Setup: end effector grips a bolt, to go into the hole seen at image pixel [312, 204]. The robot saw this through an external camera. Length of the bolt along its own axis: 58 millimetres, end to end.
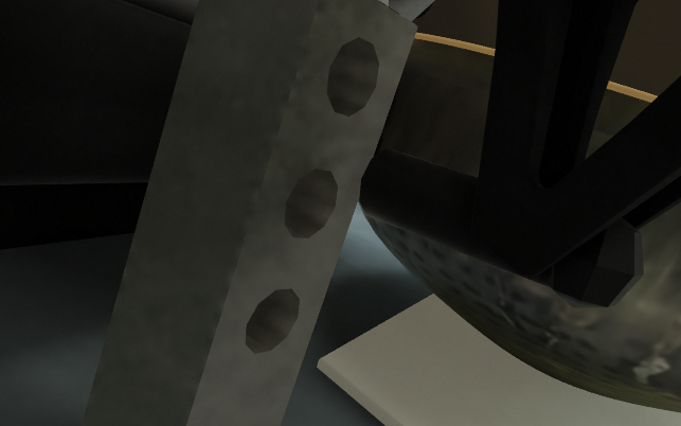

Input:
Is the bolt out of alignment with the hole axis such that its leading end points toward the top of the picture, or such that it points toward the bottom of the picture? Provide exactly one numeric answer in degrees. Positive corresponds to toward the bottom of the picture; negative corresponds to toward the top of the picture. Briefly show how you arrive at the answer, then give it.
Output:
Leading end at (381, 183)
50 mm back along its center line: (596, 259)
If it were straight, that would be at (590, 276)
The difference has a component of 16.7 px toward the top of the picture
At about 5.41 px/mm, that's 16.7 / 5.41 = 3.1 mm
Its back end leans asin(3.1 / 50) = 4° that way, so its leading end points toward the bottom of the picture
=> 4

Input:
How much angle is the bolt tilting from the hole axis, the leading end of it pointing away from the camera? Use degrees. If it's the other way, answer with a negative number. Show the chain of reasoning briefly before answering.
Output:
If it were straight, the bolt would be seen about 58° from end-on
It's seen about 57° from end-on
Its back end leans 58 - 57 = 1° nearer to the camera, so its leading end points further from the camera
=> 1

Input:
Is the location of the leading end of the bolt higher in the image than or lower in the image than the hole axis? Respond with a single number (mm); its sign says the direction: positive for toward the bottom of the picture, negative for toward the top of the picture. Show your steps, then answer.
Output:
Leading end at (381, 183), hole at (312, 204)
Gap along the axis ≈ 15.6 mm
Pushed straight in, it lands at (329, 159)
Its miss has a component of 47.6 px toward the top of the picture
Scale that way ≈ 4.3 px/mm
Offset = 47.6 / 4.3 = 11.1 mm
=> -11.1
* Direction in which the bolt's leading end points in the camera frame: [-0.83, -0.33, 0.45]
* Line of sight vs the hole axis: 53 deg
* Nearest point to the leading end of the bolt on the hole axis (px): (363, 229)
